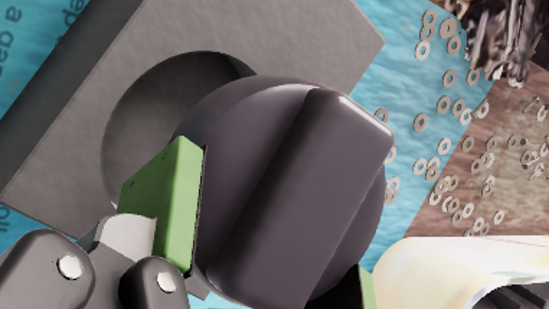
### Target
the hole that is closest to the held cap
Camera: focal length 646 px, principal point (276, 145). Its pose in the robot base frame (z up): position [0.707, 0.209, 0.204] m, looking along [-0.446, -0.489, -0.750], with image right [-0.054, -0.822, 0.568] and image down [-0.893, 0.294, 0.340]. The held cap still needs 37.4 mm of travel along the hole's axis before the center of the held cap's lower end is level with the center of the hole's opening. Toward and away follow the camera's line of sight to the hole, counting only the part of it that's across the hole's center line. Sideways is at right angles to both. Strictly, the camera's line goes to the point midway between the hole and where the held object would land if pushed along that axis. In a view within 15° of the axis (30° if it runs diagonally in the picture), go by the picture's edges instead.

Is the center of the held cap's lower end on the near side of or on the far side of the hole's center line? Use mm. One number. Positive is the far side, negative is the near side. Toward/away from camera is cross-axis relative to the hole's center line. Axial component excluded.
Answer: 0.5
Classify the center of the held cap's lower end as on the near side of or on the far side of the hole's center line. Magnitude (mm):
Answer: 0.5 mm to the far side
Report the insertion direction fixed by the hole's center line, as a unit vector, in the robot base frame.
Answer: [0.00, 0.00, -1.00]
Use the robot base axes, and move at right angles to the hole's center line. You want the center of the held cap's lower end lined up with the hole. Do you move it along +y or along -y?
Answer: +y
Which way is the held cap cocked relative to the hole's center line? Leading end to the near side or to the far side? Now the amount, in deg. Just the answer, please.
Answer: 14° to the far side
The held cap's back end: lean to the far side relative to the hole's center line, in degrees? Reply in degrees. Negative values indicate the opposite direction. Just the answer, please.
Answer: -14
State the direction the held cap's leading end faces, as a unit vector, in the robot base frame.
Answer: [-0.23, -0.11, -0.97]
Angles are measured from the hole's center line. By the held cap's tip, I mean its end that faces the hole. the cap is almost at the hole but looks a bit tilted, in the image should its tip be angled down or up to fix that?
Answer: its tip should be angled up.
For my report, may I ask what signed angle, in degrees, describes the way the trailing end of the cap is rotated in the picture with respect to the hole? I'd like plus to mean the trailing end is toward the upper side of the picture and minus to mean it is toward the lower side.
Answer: +4°
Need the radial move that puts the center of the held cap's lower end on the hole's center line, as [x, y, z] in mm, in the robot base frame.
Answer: [-1.3, 2.3, 0.0]
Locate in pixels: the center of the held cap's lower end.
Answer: (264, 185)
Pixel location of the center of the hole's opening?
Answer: (194, 146)
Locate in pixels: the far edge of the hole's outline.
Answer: (254, 188)
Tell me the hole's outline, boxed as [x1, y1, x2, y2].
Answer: [100, 51, 274, 235]
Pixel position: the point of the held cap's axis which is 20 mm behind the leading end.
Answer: (298, 202)
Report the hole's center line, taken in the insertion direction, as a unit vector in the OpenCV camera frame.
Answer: [-0.57, -0.34, 0.75]
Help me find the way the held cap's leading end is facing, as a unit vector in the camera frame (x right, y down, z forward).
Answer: [-0.45, -0.15, 0.88]
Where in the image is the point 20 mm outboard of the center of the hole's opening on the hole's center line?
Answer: (226, 169)
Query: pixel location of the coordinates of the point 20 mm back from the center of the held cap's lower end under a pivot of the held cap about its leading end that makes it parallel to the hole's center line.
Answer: (307, 215)
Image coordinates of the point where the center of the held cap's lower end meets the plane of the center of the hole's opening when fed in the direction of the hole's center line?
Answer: (200, 140)
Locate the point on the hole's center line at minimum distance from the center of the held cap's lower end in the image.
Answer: (257, 192)
